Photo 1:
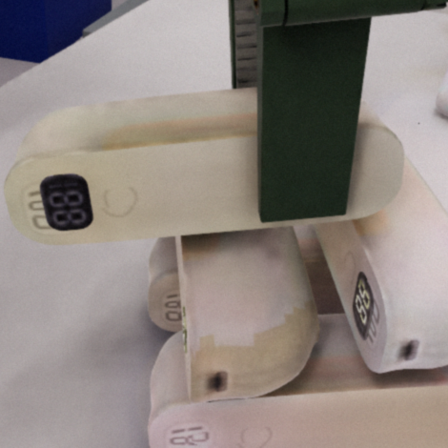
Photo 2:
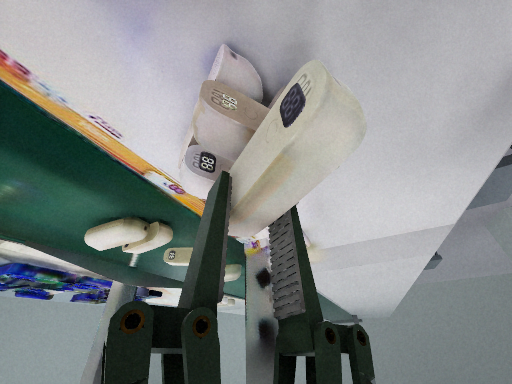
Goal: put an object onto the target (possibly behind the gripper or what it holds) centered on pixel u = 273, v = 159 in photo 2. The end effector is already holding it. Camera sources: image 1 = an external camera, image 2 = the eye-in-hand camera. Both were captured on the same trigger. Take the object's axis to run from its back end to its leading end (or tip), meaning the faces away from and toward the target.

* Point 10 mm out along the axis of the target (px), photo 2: [274, 170]
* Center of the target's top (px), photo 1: [219, 199]
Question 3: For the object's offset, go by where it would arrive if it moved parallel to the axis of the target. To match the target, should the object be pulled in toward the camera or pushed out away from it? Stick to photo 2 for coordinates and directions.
Pushed out
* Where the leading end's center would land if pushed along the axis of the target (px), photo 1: [201, 222]
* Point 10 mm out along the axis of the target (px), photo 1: [219, 174]
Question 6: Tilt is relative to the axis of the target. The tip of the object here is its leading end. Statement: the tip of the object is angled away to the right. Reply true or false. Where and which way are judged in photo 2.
false
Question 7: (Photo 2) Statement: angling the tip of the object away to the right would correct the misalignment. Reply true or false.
true
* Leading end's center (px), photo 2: [265, 154]
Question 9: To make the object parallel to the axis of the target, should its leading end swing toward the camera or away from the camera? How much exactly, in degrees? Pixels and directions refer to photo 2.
Toward, 3°
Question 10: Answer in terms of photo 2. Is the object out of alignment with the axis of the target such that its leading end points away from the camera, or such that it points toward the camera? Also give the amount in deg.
Away, 3°
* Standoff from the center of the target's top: 7.3 mm
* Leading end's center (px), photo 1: [201, 204]
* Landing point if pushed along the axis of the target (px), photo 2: [265, 146]
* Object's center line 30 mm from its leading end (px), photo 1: [196, 122]
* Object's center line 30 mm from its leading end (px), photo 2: [271, 193]
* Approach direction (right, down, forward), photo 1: [0.03, 0.89, 0.46]
